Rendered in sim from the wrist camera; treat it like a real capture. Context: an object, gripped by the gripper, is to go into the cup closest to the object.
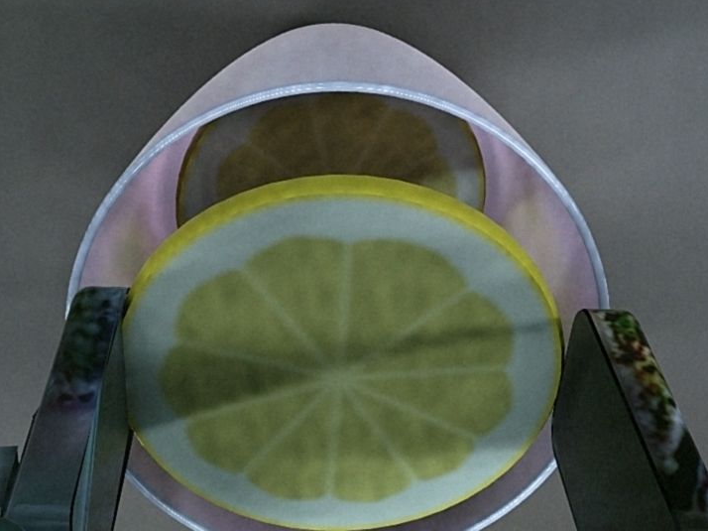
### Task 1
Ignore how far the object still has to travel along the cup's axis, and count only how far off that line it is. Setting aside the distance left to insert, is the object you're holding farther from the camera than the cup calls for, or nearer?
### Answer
Nearer

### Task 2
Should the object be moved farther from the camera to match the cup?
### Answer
Yes

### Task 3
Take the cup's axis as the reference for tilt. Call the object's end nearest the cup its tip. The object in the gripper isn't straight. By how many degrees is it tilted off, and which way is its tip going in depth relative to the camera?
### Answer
11°, tip toward the camera

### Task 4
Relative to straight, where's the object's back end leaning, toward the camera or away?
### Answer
It's leaning away from the camera.

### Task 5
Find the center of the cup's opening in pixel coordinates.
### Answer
[338, 345]

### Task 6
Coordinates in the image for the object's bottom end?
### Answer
[338, 360]

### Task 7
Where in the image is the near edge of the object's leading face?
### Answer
[334, 171]

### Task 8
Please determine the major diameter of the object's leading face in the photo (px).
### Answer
442

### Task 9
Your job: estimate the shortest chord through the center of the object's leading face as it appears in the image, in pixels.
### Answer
339

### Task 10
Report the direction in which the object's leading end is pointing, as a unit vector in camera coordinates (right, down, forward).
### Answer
[-0.01, -0.50, 0.87]

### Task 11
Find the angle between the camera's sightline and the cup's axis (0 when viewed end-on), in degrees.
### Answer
30

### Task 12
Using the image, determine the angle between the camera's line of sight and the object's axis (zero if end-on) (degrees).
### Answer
42

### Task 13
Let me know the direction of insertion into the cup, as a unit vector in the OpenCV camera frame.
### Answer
[-0.01, -0.32, 0.95]

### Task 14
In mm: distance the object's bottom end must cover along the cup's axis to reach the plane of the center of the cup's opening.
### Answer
6.4 mm

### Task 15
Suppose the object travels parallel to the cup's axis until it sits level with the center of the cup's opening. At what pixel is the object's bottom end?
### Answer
[338, 336]

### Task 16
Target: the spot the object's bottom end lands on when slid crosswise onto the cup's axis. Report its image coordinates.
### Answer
[338, 369]
